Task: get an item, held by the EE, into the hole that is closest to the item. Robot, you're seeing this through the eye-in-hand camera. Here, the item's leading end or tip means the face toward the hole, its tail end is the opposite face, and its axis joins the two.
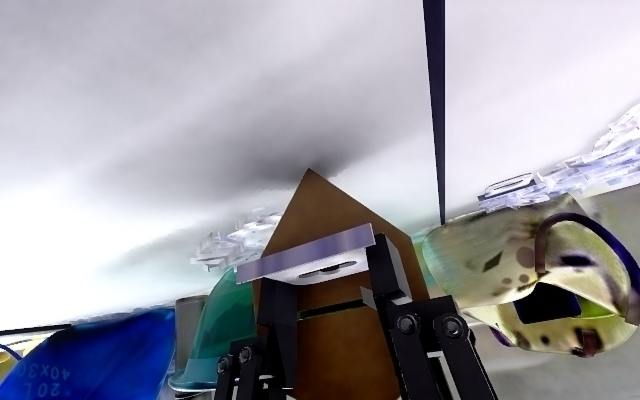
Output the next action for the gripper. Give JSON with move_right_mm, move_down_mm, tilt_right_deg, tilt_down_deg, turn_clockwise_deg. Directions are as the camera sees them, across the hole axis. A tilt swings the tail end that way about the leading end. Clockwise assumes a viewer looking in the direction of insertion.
{"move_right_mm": -5.7, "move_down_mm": 14.0, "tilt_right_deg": 15, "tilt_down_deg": 8, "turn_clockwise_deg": -1}
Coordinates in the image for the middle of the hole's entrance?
(336, 308)
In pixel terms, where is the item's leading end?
(341, 275)
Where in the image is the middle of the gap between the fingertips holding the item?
(326, 268)
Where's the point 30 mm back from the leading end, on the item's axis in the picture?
(301, 258)
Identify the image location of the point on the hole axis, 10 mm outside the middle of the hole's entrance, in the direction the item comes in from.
(332, 309)
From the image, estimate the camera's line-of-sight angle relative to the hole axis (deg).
12°
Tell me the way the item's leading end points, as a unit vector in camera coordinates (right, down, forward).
[0.49, 0.40, 0.77]
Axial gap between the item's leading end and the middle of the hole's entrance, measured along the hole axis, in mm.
Can't tell exactly from nearly end-on: roughly 16 to 30 mm. A look from the side would settle it.
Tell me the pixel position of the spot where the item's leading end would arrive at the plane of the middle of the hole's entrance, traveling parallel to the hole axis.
(347, 277)
